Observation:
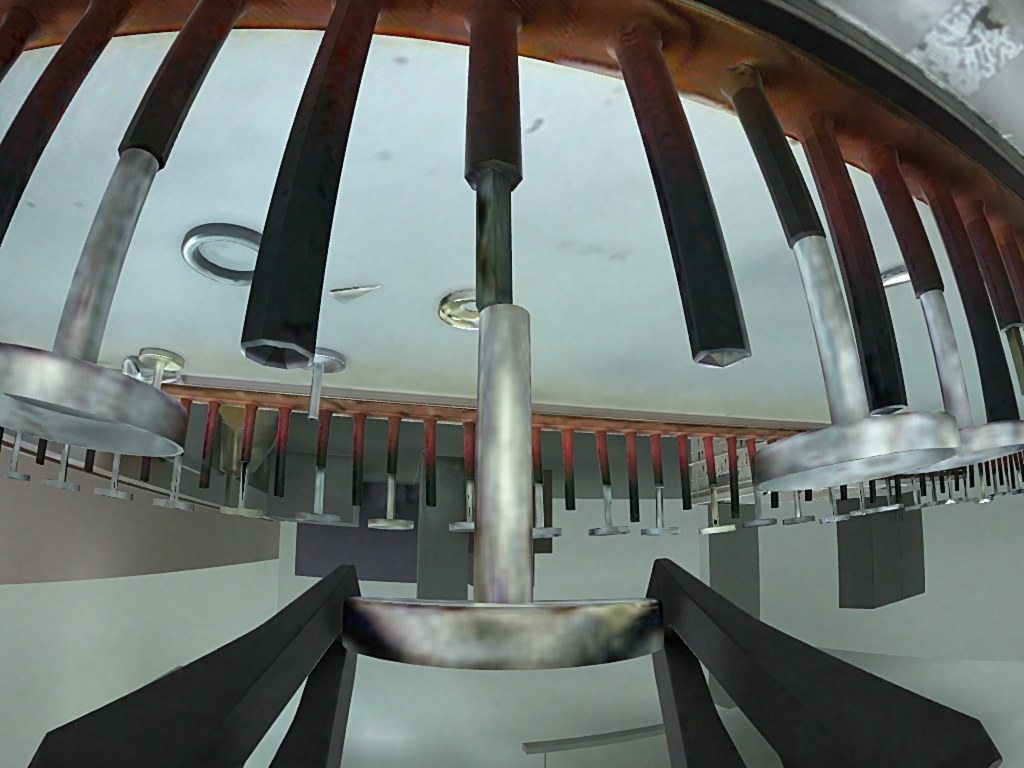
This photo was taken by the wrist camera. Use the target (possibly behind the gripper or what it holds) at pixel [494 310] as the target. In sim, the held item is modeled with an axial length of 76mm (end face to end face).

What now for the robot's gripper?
Tilt the held item's tail end 4.8 deg further from the camera, pivoting on its leading end. Move the held item 2.6 mm to the left and 1.6 mm nearer to the camera. Then push it straight on.
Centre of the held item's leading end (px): (504,316)
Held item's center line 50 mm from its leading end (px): (503,525)
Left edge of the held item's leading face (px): (479,316)
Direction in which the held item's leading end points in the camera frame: [0.00, -0.92, 0.38]
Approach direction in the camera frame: [0.01, -0.95, 0.30]
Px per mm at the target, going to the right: 4.1
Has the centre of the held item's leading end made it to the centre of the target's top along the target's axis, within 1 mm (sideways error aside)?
Yes
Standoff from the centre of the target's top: 0.9 mm
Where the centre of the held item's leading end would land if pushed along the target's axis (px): (504,313)
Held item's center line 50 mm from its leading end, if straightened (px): (501,526)
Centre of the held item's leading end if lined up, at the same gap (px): (493,313)
